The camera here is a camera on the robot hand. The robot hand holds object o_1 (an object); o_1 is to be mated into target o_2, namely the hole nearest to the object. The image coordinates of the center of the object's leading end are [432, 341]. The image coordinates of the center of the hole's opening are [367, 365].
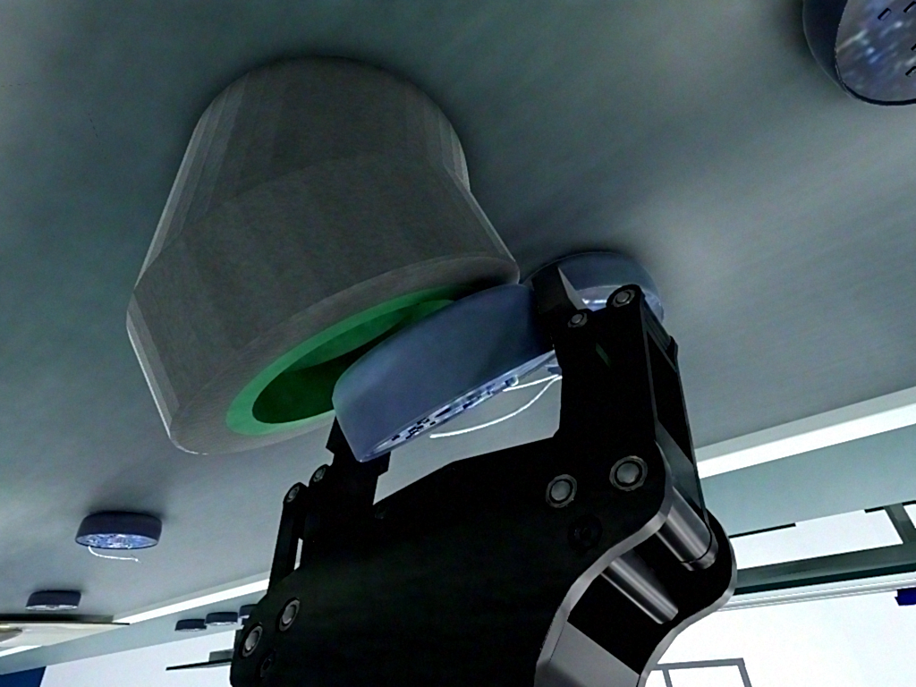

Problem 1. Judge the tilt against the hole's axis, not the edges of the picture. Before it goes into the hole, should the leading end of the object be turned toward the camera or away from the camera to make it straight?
away

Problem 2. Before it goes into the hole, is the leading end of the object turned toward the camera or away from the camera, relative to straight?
toward

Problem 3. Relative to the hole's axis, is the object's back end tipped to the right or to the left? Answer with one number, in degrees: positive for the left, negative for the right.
1

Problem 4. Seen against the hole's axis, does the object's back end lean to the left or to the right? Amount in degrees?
left, 1 degree

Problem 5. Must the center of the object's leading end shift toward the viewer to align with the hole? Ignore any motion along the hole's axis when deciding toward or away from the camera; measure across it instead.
no
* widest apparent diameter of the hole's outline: 237 px
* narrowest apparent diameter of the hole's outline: 66 px
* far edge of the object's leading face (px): [435, 360]
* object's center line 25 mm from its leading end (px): [475, 419]
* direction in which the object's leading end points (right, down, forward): [-0.48, -0.86, 0.18]
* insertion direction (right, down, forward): [-0.49, -0.84, 0.23]
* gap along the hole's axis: 4.8 mm
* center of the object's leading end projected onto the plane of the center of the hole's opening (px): [423, 326]
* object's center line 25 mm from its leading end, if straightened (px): [476, 418]
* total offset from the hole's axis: 21.1 mm
